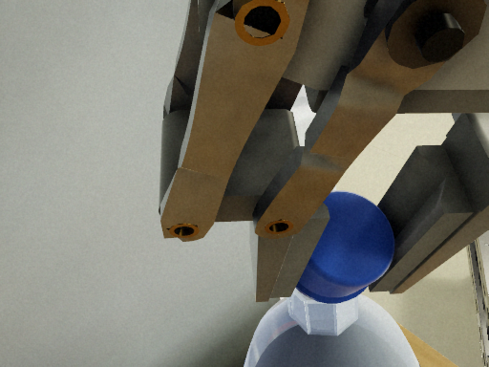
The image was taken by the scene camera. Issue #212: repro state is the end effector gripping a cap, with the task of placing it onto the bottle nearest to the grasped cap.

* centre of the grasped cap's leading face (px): (327, 254)
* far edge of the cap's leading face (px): (329, 209)
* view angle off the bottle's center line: 39.5°
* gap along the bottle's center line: 9.1 mm
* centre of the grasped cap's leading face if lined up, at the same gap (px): (319, 256)
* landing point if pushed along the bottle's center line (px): (328, 271)
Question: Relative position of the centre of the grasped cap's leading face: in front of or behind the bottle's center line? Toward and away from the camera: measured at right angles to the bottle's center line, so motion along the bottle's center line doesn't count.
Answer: behind
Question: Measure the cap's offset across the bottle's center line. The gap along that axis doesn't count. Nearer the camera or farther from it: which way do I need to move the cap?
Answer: Nearer the camera.
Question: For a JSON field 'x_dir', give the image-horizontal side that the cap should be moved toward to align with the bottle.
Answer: left
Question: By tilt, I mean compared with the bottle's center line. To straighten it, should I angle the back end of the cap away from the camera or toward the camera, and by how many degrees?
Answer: Away from the camera, 27.3 degrees
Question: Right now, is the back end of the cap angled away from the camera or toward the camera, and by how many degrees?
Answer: Toward the camera, 27.3 degrees
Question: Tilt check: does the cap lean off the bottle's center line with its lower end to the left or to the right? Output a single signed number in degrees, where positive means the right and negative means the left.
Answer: -15.8
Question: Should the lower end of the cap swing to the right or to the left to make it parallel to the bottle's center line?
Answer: right
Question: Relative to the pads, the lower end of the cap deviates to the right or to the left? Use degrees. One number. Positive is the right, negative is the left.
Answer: 0.1
